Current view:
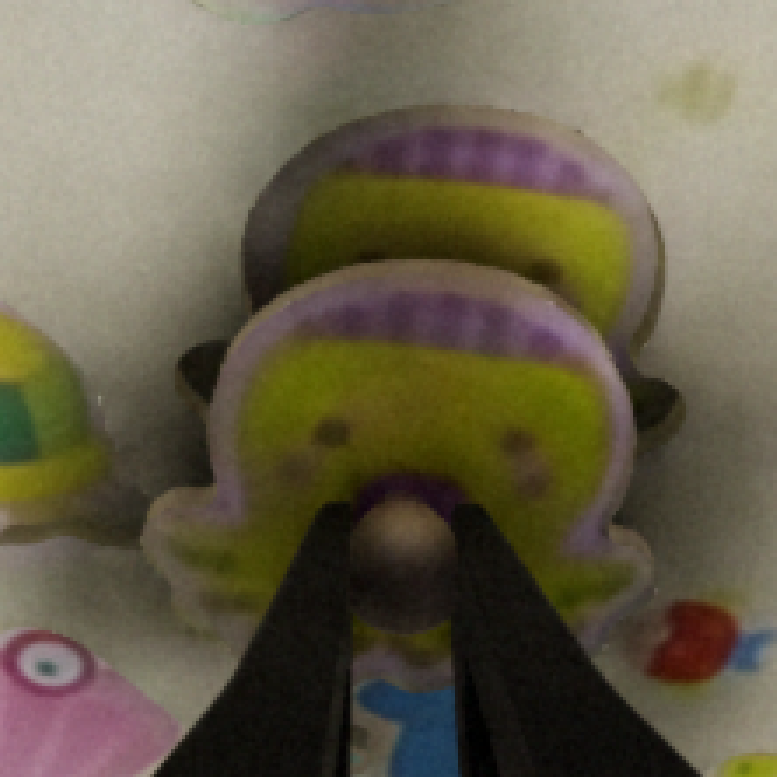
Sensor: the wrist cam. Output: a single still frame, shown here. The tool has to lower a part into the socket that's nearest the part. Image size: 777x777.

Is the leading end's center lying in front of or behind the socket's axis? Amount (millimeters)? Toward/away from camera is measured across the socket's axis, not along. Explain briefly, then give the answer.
Leading end at [407, 496], socket at [440, 353]
Gap along the axis ≈ 7.9 mm
Pushed straight in, it lands at [403, 450]
Its miss has a component of 92.7 px away from the viewer
Scale that way ≈ 6.76 px/mm
Offset = 92.7 / 6.76 = 13.7 mm
=> 13.7 mm behind

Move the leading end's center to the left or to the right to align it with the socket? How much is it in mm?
5.8 mm right

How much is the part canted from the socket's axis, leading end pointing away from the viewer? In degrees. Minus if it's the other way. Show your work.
If it were straight, the part would be seen about 43° from end-on
It's seen about 39° from end-on
Its back end leans 43 - 39 = 4° toward the viewer, so its leading end points away from the viewer
=> 4

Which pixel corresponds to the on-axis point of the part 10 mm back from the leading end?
[411, 558]

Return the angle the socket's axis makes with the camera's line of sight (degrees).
35

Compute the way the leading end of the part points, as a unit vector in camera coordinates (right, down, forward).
[0.02, -0.33, 0.94]
